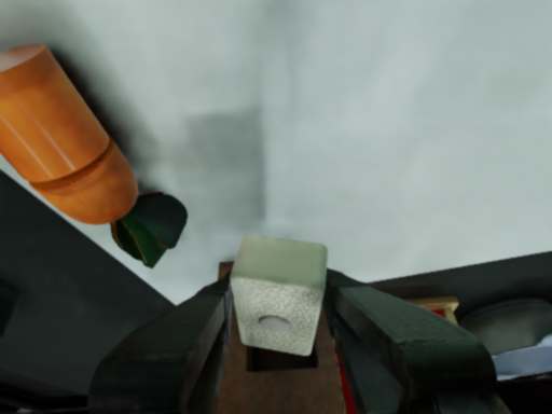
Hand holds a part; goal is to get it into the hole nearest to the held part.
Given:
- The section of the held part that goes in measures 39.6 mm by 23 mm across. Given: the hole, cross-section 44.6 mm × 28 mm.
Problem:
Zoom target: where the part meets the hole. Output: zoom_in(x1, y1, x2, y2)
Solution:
zoom_in(190, 210, 390, 410)
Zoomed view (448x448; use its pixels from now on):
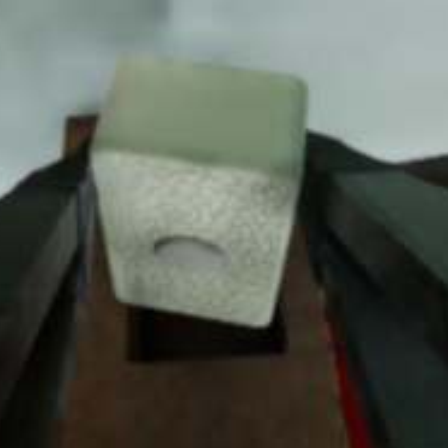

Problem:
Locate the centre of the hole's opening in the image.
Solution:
[204, 304]

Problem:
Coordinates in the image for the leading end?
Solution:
[199, 271]

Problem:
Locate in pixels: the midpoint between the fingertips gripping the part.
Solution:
[193, 140]

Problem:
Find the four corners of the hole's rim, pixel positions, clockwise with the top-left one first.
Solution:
[127, 260], [277, 250], [289, 352], [125, 363]

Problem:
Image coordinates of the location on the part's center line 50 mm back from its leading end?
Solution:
[196, 170]

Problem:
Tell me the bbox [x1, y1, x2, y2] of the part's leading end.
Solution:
[118, 218, 275, 330]

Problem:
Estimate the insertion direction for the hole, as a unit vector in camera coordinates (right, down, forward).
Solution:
[0.08, 0.66, 0.75]

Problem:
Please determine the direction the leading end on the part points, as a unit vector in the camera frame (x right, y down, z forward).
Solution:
[0.02, 0.70, 0.72]

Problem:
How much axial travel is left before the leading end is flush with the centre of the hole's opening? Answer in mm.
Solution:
25.1 mm

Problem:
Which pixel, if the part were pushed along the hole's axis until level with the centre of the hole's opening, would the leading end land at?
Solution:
[205, 303]

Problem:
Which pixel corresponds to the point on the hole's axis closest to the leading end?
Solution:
[198, 272]

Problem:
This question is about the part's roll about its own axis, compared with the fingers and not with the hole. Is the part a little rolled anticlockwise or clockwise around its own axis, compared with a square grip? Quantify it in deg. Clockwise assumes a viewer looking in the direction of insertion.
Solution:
clockwise, 13°

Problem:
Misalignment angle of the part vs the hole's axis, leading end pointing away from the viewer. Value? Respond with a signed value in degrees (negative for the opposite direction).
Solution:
-2

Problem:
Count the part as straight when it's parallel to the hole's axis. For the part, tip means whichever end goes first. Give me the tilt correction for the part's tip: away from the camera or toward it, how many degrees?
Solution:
Away from the camera, 2°

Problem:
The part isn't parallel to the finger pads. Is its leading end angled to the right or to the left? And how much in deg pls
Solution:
right, 2°

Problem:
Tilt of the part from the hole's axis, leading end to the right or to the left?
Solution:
left

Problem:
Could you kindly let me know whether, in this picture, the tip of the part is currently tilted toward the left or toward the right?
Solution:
The tip is tilted toward the left.

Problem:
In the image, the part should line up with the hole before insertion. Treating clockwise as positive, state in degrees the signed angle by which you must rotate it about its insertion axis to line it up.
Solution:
-13°

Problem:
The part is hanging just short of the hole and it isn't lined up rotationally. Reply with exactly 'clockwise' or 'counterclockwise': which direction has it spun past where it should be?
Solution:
clockwise

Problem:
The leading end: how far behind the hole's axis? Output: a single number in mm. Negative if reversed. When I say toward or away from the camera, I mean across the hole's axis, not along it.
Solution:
0.3

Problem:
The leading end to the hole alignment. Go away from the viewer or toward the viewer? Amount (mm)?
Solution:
toward, 0.3 mm
